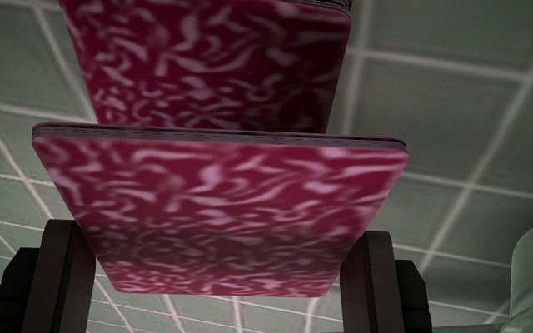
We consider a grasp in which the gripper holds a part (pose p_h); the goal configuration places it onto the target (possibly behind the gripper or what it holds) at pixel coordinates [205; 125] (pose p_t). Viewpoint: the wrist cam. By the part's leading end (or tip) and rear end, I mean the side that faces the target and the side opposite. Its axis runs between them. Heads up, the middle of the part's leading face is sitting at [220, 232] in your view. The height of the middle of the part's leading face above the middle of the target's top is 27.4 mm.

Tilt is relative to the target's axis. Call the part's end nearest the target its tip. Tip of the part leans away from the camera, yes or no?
No
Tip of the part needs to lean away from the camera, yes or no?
Yes
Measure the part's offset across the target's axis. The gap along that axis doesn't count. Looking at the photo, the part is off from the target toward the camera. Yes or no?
Yes
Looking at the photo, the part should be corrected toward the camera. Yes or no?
No
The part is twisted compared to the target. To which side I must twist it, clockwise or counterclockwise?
Counterclockwise
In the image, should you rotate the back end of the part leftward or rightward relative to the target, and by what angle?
Leftward, 11°
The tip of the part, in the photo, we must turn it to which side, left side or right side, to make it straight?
right
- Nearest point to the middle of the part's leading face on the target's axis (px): [174, 227]
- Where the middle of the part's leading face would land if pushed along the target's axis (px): [247, 128]
